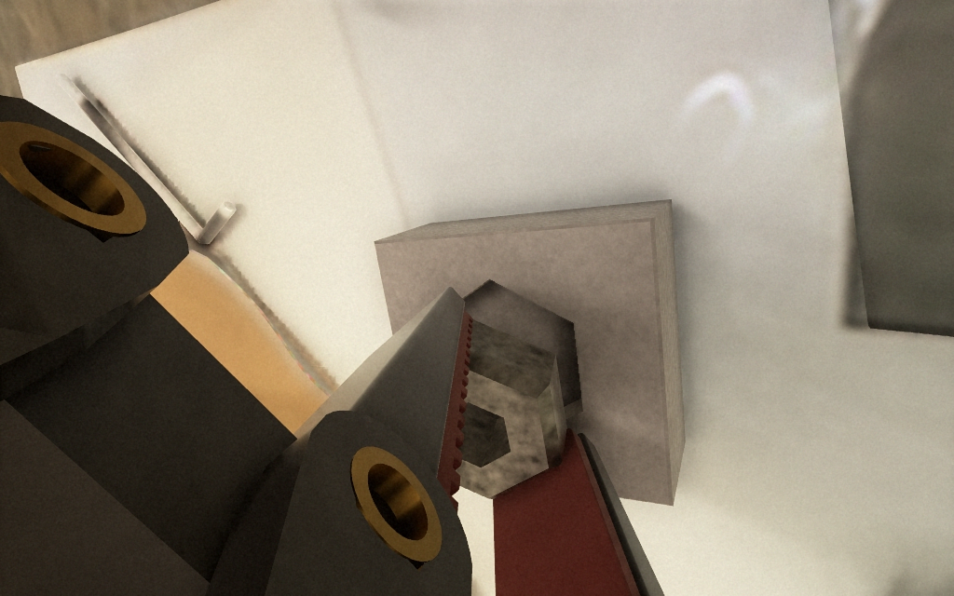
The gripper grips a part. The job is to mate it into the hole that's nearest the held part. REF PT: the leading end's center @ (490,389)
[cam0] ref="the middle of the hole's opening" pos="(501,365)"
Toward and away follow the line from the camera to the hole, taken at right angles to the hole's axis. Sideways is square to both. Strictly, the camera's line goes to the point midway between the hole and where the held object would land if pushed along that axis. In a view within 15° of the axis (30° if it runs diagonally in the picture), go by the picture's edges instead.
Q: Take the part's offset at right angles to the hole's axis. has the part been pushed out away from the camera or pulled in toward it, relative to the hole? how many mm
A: pushed out away from the camera, 1 mm
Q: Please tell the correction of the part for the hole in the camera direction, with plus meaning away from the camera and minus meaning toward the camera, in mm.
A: -1 mm
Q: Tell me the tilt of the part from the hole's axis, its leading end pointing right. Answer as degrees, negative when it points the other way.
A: -13
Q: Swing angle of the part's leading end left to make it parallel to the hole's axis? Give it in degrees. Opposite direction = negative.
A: -13
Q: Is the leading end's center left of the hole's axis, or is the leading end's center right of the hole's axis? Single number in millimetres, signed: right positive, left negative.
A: 2
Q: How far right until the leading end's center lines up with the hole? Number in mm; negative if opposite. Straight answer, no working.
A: -2
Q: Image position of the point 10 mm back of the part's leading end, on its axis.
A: (480,417)
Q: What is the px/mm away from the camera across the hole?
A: 3.7
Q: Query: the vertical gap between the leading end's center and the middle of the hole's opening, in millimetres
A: 8 mm
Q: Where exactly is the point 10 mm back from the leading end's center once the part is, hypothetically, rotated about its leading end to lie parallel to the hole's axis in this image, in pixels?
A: (469,412)
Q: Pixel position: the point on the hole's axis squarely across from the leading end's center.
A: (487,379)
